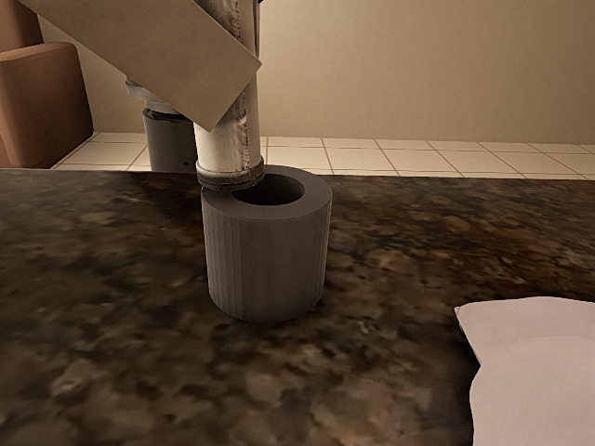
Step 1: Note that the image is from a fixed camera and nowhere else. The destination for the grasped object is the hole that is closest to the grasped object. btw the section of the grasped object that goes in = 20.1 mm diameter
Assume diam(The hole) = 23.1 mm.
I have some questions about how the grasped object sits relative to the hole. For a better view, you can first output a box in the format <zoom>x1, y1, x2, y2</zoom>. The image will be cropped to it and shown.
<zoom>100, 10, 370, 280</zoom>
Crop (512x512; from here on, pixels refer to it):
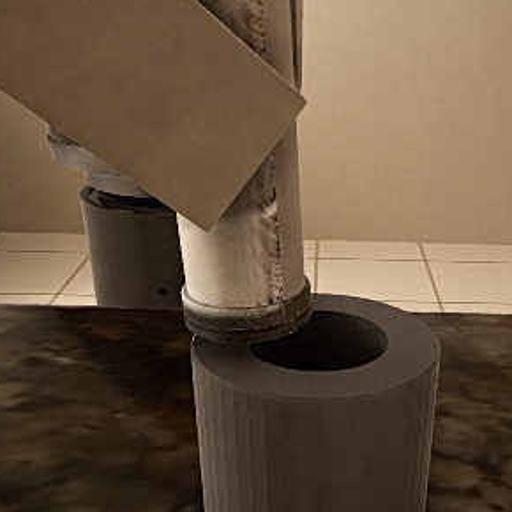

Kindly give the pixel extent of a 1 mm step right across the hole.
6.2

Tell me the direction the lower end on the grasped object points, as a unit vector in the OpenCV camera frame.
[0.01, 0.86, 0.51]

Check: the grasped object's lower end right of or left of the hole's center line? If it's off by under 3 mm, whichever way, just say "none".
Left

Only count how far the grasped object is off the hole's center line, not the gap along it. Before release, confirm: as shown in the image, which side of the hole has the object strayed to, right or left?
Left

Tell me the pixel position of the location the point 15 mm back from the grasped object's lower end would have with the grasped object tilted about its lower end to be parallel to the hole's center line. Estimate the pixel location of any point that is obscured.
[246, 226]

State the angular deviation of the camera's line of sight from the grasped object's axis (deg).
67 degrees

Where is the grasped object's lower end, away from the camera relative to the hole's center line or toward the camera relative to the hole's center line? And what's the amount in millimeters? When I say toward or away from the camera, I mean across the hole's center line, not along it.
Away, 3 mm

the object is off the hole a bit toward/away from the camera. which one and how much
away, 3 mm

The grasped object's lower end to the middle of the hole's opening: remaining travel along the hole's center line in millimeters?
2 mm

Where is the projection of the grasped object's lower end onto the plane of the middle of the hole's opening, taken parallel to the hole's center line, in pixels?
[250, 331]

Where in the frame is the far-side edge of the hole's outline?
[314, 310]

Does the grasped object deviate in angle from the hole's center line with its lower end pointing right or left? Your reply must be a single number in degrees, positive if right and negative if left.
3

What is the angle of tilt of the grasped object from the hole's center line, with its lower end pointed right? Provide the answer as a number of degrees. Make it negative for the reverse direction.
3

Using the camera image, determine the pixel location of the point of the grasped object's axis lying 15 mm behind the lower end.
[240, 226]
